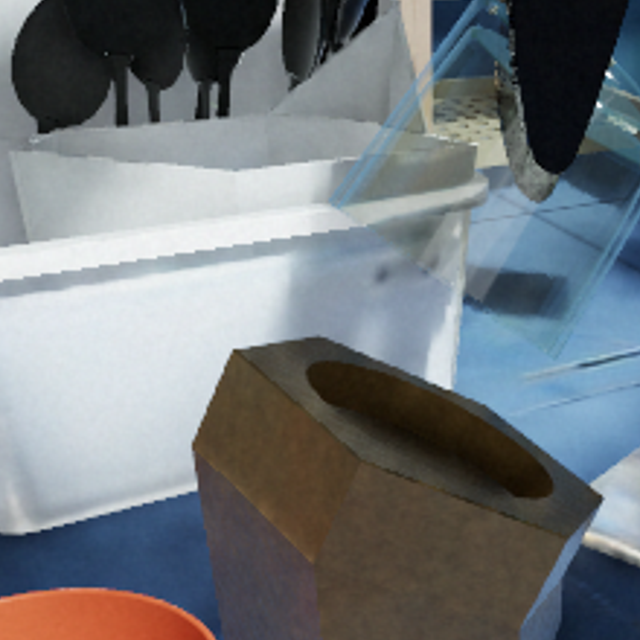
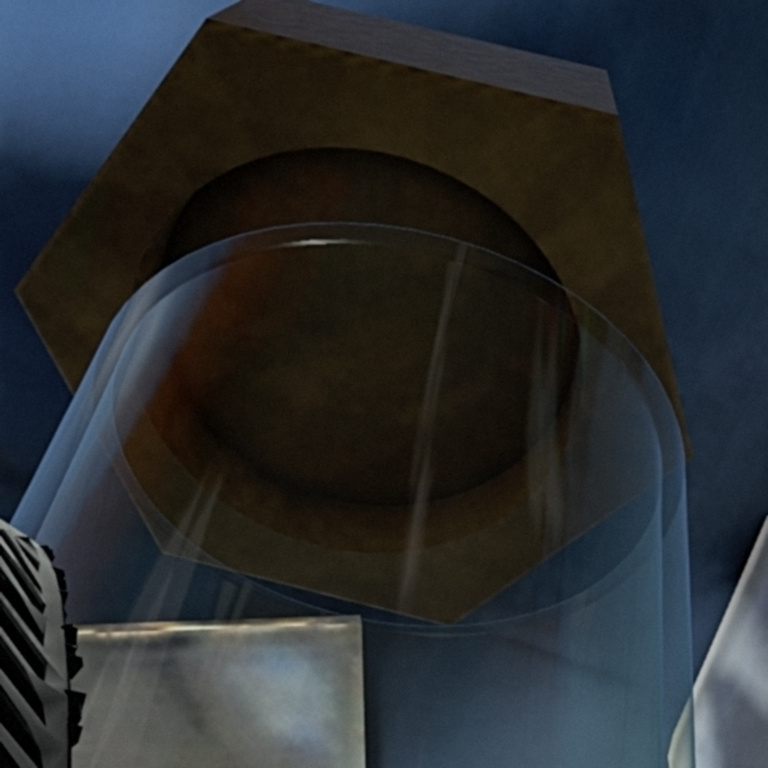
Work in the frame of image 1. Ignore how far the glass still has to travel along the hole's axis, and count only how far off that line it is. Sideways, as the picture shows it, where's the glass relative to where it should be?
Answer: Too far left
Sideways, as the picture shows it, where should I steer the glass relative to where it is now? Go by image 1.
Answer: Further right
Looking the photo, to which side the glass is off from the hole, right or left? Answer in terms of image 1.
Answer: Left
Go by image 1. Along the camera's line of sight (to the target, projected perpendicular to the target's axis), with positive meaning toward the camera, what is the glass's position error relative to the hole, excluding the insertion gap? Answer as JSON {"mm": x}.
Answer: {"mm": 2.0}
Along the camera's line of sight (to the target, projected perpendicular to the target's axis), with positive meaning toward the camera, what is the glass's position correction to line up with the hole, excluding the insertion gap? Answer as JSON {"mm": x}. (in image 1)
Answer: {"mm": -2.0}
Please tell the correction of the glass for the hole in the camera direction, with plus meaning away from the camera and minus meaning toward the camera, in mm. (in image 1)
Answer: +2.0 mm
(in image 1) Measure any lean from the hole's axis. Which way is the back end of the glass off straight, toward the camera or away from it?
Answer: Away from the camera, by 10°.
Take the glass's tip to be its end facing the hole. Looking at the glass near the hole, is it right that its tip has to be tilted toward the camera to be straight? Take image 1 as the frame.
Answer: No
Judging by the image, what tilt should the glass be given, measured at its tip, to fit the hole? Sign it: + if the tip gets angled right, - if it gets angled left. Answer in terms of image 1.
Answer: 7°
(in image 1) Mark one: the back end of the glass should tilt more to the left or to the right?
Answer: left
